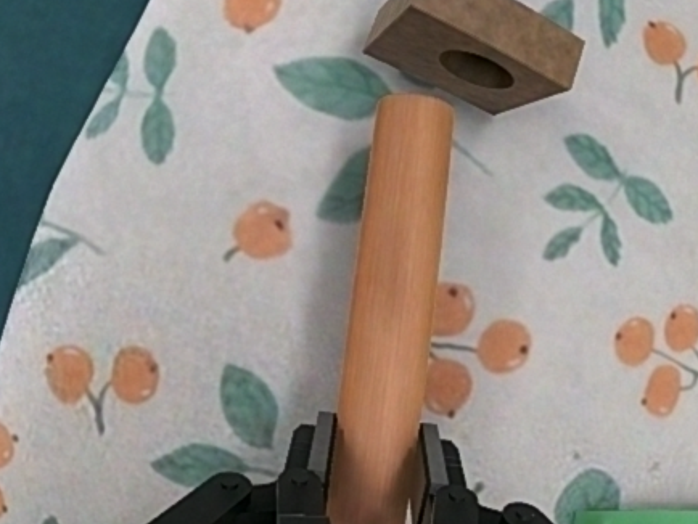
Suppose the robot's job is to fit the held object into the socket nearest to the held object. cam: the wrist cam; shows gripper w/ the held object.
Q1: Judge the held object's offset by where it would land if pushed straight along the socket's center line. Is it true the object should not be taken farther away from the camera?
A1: Yes
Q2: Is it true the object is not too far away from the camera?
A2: No
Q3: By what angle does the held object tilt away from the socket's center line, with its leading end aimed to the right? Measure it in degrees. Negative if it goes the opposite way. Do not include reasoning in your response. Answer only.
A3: -13
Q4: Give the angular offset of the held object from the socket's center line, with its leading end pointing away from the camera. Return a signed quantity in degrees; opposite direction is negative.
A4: 2
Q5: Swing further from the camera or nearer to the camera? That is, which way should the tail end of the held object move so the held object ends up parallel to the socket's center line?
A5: Further
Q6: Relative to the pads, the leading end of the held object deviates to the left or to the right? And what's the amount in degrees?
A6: 0°
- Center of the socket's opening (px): [476, 70]
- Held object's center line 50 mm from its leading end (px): [399, 250]
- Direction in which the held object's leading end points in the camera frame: [0.12, -0.99, 0.02]
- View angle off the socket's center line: 67°
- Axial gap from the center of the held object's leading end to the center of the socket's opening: 19.1 mm
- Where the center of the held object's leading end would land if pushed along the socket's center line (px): [434, 57]
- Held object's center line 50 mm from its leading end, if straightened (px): [365, 242]
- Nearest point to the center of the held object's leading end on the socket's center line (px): [459, 118]
